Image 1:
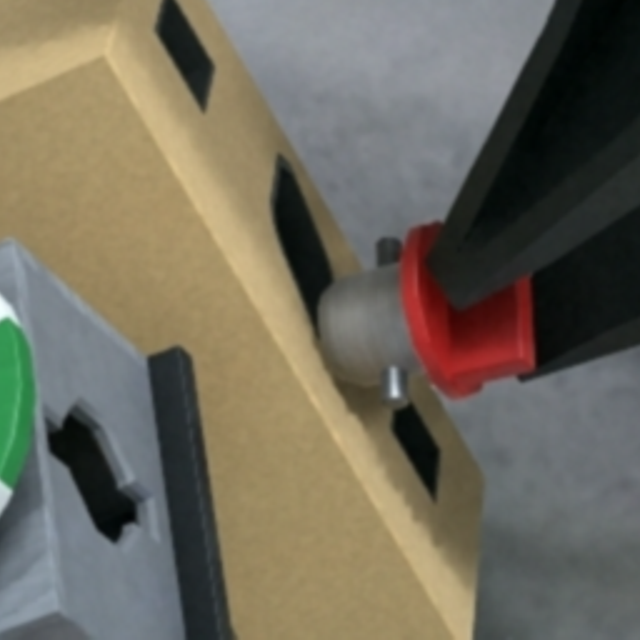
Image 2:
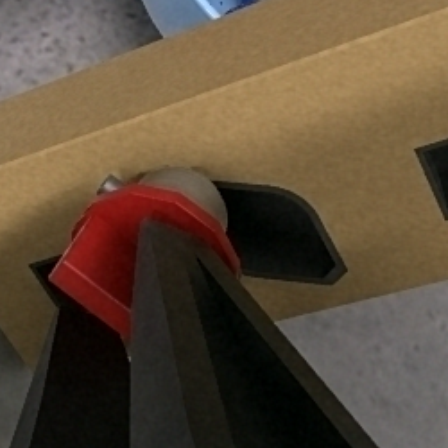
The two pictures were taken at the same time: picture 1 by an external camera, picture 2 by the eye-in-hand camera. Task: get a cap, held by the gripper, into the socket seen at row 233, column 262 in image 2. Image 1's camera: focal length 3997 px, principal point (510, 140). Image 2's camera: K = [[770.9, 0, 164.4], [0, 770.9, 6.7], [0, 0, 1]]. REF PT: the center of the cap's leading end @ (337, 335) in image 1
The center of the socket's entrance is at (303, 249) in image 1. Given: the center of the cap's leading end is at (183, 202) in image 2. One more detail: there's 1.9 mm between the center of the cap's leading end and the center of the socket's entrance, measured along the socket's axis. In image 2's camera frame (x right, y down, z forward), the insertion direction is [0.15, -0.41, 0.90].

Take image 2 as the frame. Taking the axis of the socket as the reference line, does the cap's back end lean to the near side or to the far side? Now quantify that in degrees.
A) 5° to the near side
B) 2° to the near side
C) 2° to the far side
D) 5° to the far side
A
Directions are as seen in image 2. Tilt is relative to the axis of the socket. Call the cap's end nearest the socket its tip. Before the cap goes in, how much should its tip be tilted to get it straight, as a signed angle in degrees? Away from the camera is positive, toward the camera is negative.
-5°
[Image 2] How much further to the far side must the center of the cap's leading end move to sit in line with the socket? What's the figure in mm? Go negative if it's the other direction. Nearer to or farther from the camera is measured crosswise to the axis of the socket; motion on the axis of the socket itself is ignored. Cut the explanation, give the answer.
5.6
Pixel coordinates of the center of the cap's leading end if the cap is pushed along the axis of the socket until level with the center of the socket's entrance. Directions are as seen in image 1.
(326, 339)
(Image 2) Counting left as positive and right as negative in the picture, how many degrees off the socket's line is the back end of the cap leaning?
9°
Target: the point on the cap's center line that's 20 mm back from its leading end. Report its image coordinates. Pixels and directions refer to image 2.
(147, 275)
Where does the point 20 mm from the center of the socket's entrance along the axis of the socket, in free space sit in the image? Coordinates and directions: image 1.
(422, 200)
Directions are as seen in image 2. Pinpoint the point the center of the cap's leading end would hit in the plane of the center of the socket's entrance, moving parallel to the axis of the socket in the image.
(185, 195)
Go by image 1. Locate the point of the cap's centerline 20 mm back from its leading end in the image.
(460, 306)
